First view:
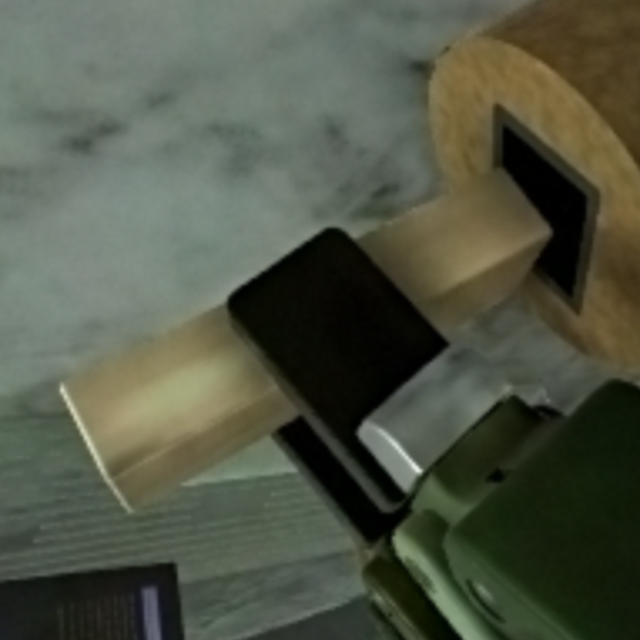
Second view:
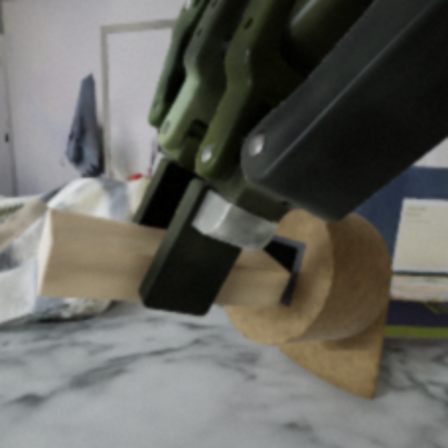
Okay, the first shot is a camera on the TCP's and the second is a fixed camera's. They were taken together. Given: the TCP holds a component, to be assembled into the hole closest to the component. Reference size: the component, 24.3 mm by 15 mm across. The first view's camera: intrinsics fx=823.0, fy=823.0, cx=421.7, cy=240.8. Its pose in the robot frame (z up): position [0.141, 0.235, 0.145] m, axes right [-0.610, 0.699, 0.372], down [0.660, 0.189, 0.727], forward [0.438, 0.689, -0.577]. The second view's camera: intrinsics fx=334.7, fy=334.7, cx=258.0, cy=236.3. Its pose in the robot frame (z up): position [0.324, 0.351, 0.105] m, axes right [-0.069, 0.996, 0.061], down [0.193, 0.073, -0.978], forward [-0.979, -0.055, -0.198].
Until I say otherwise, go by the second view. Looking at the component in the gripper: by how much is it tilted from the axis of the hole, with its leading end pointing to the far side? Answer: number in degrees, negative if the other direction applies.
-7.4

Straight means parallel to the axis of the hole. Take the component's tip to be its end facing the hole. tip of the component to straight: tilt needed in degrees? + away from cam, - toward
+7.4°

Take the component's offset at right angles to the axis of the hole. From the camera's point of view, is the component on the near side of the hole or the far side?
The near side.

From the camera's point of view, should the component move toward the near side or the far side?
Toward the far side.

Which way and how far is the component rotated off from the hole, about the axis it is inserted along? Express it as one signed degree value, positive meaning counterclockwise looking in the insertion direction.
-13.3°

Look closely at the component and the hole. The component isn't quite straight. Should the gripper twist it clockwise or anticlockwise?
anticlockwise

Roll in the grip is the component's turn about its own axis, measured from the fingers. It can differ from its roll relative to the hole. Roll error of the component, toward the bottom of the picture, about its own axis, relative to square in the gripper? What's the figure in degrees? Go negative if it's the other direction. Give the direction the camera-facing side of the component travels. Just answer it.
0.3

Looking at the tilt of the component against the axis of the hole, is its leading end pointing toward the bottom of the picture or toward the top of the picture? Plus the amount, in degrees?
0.3 deg down
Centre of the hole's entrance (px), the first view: (539, 215)
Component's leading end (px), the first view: (510, 232)
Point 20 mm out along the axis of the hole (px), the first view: (447, 275)
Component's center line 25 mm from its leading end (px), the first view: (395, 293)
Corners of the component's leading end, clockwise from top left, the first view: (503, 163), (555, 231), (516, 293), (471, 232)
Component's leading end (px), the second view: (267, 275)
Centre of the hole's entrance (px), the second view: (265, 263)
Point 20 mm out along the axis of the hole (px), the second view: (229, 257)
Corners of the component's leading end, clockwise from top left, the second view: (259, 245), (292, 273), (277, 308), (246, 276)
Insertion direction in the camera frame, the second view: [0.71, 0.16, 0.69]
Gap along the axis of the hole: 3 mm
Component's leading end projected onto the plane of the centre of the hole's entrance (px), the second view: (273, 276)
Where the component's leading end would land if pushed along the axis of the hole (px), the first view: (524, 222)

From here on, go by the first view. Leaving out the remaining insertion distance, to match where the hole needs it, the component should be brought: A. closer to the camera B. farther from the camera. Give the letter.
A

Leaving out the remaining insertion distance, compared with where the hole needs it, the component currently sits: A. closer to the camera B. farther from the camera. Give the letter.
B
